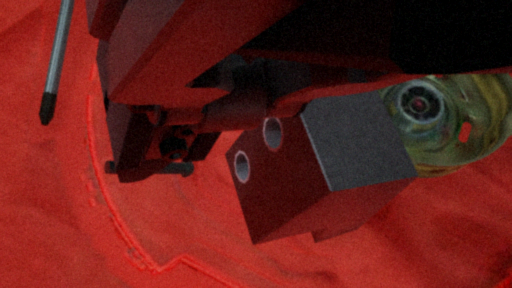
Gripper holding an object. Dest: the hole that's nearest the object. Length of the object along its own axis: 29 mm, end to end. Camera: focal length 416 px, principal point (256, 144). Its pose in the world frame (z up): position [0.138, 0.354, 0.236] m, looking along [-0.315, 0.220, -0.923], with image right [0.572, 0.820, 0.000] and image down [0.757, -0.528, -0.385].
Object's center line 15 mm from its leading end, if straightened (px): (146, 173)
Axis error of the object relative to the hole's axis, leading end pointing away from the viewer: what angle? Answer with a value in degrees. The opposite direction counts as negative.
13
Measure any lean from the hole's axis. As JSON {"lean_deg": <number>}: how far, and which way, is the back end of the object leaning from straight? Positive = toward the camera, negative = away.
{"lean_deg": 13}
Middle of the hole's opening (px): (241, 166)
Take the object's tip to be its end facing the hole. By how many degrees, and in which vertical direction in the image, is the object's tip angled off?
6° down
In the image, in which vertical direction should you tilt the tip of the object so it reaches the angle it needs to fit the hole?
Up
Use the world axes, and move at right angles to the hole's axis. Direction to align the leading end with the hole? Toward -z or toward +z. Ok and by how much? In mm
0.2 mm -z
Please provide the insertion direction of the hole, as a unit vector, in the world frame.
[0.27, 0.86, -0.43]
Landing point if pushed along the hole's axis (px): (240, 162)
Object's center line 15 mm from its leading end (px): (150, 167)
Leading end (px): (190, 168)
